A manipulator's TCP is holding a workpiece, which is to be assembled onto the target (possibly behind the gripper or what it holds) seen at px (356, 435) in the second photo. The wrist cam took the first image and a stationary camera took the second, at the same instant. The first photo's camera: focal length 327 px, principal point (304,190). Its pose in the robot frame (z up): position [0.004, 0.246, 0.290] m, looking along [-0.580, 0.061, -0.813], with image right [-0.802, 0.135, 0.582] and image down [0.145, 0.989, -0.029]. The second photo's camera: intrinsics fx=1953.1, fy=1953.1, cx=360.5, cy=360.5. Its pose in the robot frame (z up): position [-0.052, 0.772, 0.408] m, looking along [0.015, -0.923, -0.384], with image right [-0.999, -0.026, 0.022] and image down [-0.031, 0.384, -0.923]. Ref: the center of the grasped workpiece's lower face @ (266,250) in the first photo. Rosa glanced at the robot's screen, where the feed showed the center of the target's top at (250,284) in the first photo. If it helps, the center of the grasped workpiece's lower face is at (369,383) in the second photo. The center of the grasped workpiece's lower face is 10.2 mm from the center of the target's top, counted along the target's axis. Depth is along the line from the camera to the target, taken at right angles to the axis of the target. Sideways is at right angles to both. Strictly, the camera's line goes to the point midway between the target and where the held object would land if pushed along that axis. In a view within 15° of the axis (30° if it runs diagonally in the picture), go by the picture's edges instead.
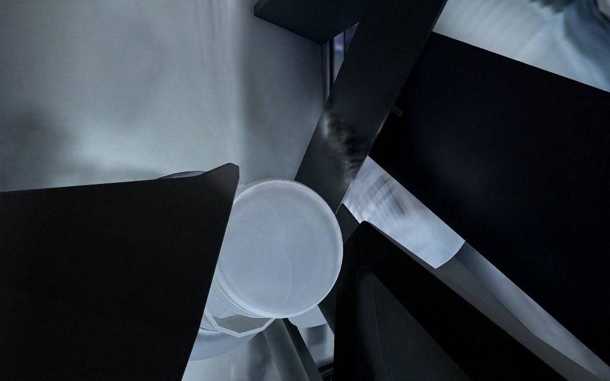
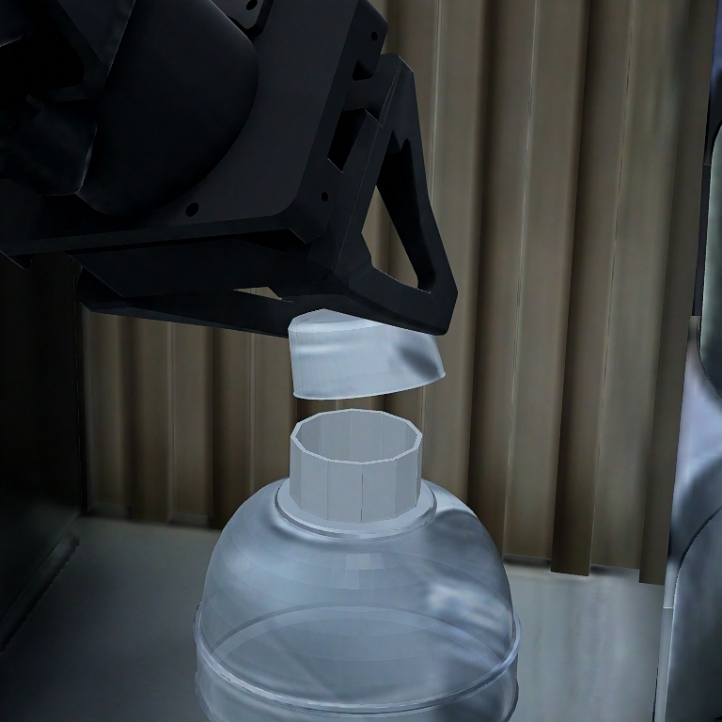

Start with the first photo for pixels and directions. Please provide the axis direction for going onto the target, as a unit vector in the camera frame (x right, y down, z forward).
[-0.58, 0.03, 0.81]

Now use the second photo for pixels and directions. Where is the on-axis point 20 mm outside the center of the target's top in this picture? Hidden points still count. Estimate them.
(358,368)

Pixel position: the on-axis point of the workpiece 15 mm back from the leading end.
(362,330)

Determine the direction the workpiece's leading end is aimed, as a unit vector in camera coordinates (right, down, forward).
[0.13, 0.98, 0.15]

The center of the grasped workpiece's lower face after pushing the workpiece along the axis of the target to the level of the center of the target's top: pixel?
(368,416)

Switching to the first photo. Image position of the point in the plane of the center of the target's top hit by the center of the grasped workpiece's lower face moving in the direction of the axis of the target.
(252,246)

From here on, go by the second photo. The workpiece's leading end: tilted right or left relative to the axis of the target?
right

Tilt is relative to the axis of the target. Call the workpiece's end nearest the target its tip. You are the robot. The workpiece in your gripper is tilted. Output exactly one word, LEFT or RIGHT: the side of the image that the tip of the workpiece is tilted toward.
RIGHT

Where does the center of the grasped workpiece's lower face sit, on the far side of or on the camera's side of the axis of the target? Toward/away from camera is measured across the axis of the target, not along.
far side

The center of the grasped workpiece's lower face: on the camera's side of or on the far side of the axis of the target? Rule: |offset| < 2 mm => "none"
far side

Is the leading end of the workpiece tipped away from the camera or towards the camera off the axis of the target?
towards

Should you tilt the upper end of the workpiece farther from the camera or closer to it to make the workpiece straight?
closer
